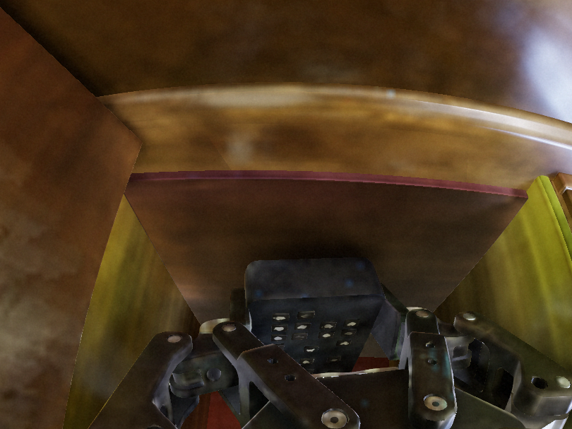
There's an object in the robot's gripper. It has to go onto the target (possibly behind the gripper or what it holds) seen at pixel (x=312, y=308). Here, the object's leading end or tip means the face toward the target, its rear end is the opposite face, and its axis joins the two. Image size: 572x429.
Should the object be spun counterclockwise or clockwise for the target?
Counterclockwise
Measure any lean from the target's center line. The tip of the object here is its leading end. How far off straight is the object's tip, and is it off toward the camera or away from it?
14°, away from the camera
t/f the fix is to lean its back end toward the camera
false
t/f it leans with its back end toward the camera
true
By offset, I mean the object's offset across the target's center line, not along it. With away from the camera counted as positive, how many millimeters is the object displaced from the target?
-10.9 mm
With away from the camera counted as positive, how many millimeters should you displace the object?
10.9 mm
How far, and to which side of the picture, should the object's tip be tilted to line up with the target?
9° to the right
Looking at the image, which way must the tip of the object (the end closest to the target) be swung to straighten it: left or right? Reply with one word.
right
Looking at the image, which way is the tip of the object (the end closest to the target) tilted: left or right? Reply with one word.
left
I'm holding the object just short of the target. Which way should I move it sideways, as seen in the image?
Right.
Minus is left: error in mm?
-9.5 mm
